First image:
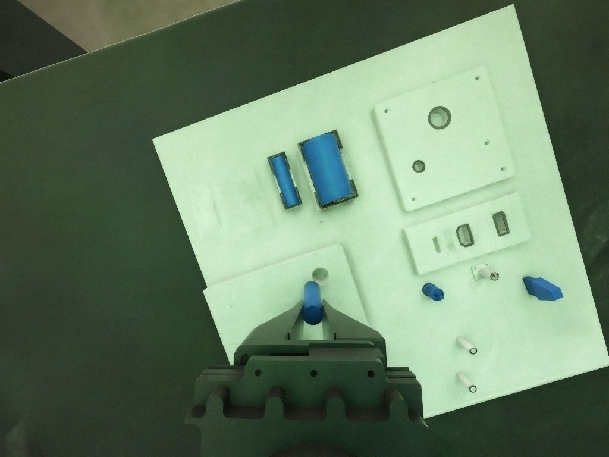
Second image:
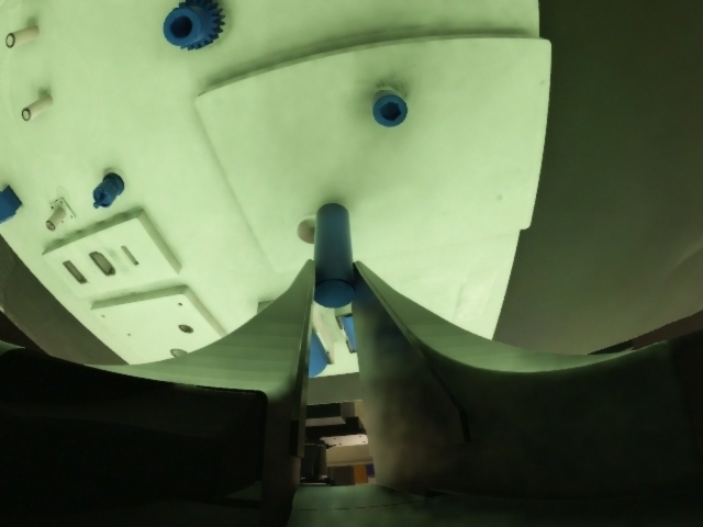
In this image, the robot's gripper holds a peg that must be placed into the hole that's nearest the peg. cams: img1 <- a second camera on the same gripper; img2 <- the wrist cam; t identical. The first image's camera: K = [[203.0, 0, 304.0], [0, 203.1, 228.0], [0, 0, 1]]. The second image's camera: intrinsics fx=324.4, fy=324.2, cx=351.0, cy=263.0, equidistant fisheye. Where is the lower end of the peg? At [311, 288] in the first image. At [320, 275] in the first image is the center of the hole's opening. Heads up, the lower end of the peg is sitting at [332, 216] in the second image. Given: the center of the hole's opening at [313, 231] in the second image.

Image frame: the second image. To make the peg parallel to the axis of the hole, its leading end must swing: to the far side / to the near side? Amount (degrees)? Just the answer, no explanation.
3° to the near side
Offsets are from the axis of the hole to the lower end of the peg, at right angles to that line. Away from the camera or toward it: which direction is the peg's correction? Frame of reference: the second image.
Away from the camera.
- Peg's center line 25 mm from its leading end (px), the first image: [312, 300]
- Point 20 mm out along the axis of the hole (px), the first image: [321, 282]
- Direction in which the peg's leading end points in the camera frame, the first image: [0.02, -0.11, 0.99]
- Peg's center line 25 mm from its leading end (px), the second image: [333, 250]
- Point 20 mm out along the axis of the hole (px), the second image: [311, 259]
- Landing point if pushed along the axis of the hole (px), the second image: [332, 213]
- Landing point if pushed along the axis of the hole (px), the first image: [311, 287]
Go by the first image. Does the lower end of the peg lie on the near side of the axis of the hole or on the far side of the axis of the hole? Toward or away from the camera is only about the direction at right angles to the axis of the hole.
Far side
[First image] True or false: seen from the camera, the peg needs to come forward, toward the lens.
True
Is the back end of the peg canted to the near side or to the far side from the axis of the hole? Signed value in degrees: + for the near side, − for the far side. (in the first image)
-3
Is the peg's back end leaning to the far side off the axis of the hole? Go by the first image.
Yes
